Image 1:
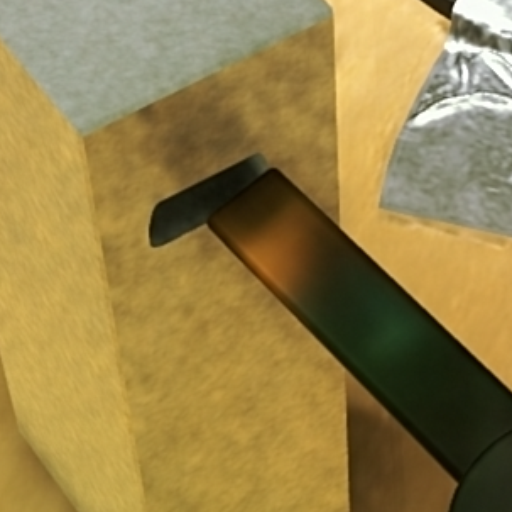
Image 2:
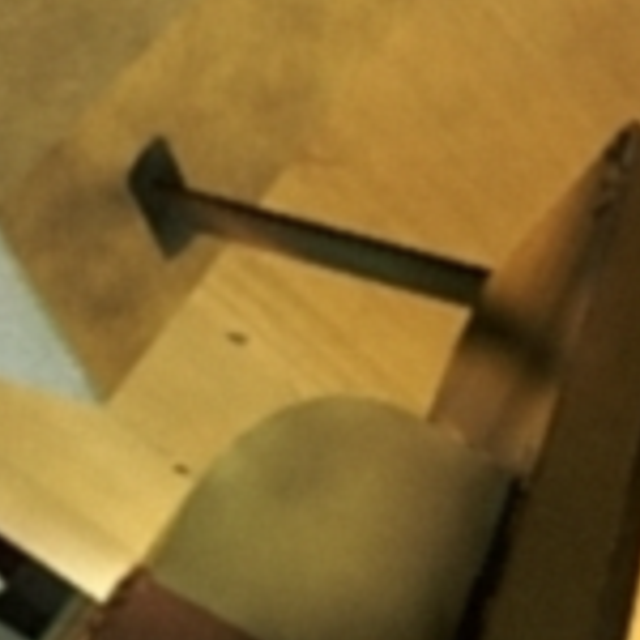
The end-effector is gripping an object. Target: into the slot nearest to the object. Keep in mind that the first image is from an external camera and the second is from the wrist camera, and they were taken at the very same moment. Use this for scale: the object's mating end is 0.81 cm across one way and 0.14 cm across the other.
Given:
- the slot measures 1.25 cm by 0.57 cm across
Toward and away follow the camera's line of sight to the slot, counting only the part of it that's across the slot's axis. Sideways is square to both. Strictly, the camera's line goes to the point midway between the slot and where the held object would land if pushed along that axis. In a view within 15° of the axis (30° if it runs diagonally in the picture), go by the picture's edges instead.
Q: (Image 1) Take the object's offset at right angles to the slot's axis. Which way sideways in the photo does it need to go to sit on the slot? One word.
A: left

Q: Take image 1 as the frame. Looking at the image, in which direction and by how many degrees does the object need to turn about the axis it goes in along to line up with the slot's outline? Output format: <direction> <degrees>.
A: clockwise 15

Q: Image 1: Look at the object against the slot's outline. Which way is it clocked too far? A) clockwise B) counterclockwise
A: B

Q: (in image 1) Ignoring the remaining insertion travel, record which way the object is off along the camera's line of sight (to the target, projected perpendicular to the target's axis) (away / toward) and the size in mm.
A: Toward, 1 mm

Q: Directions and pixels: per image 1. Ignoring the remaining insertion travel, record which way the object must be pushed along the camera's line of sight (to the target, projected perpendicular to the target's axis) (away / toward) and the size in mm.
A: Away, 1 mm

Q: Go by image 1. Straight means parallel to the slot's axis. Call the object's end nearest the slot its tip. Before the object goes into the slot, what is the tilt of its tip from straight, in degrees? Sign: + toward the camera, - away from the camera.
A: -3°

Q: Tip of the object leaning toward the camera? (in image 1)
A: No

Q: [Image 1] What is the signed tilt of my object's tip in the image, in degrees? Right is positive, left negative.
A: -4°

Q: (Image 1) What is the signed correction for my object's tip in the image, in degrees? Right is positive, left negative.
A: 4°

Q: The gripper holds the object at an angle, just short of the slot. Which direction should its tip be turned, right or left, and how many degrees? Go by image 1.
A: Right, 4 degrees
